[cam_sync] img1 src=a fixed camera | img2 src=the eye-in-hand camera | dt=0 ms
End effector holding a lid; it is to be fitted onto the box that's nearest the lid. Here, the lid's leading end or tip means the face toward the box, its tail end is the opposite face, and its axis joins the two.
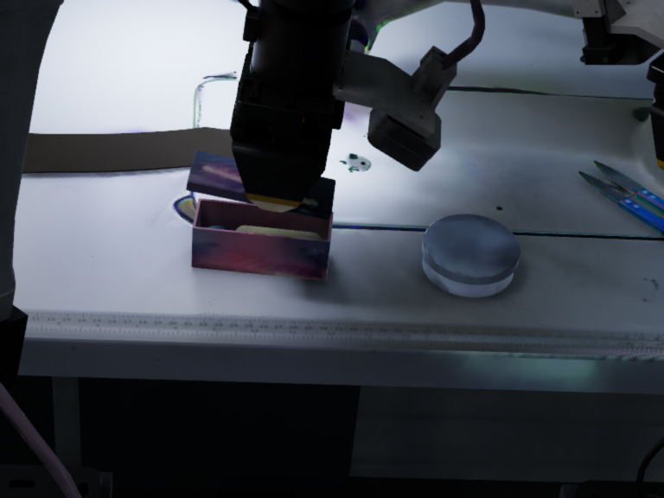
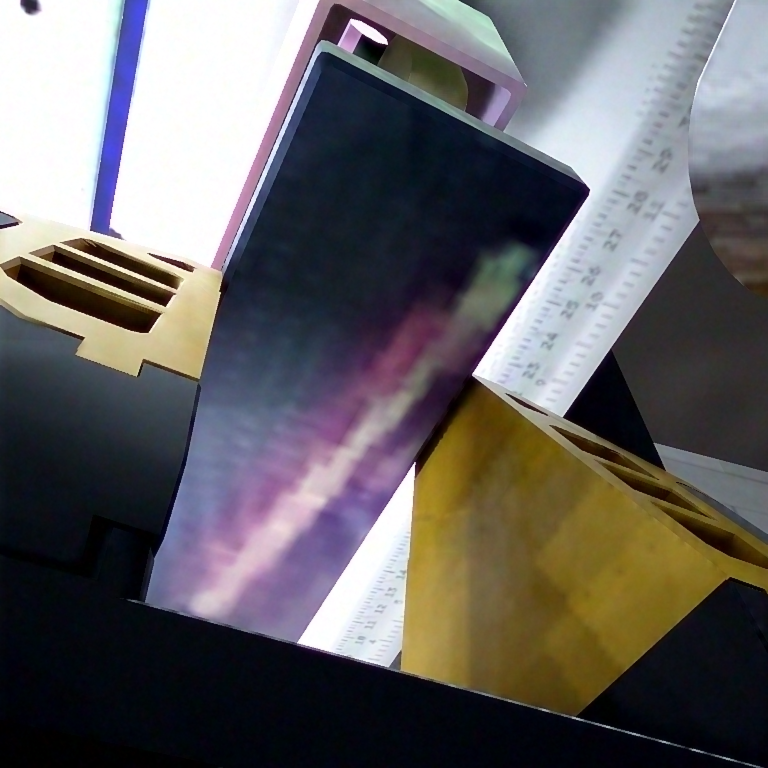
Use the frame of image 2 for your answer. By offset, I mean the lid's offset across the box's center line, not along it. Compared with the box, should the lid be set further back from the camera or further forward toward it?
Further forward
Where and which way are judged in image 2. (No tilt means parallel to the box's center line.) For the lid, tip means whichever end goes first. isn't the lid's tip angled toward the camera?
no
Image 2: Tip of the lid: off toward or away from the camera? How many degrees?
Away, 7°
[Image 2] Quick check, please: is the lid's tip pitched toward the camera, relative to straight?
No
